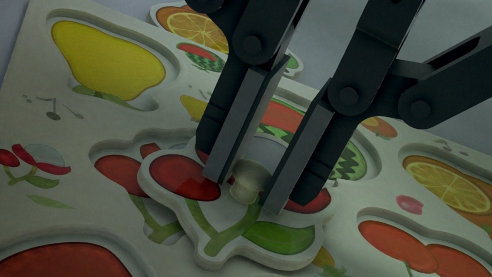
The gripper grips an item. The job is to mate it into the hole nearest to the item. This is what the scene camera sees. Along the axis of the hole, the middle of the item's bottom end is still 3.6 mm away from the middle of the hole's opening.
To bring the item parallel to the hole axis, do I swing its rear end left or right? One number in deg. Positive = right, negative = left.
0
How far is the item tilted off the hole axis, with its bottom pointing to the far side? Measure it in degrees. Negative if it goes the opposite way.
4
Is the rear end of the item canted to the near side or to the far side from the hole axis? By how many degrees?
near side, 4°
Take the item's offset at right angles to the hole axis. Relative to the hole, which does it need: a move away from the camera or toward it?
away
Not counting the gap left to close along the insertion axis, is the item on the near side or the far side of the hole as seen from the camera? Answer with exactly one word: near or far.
near
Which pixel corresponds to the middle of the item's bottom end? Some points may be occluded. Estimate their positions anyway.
(245,202)
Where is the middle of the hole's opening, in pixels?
(197,186)
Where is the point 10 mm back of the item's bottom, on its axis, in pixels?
(258,176)
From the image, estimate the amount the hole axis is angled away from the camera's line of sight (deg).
62°
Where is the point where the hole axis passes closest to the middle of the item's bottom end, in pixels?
(202,176)
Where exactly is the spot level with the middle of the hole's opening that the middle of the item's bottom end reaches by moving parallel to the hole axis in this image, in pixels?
(240,212)
